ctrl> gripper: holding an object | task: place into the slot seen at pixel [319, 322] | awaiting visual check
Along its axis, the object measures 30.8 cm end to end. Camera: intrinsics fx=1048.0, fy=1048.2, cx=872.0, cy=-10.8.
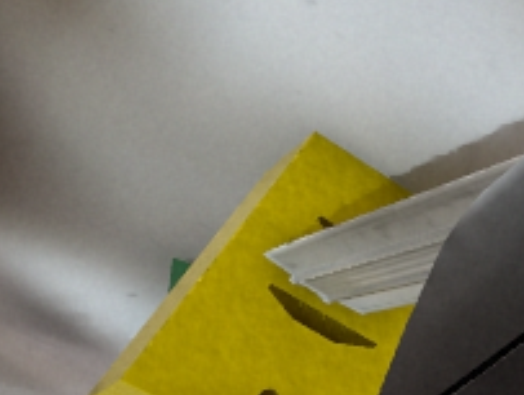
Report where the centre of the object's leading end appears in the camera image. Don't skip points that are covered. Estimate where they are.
(312,287)

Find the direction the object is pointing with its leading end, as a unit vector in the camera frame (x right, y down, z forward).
[-0.68, 0.28, 0.68]

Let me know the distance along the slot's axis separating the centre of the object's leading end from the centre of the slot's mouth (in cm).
0.2 cm

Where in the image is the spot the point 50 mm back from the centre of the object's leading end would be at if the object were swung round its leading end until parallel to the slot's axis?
(382,246)

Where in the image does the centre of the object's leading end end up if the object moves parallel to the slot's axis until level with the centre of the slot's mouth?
(309,288)

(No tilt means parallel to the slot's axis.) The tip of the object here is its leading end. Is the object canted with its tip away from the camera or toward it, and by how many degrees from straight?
Tip away from the camera, 4.5°
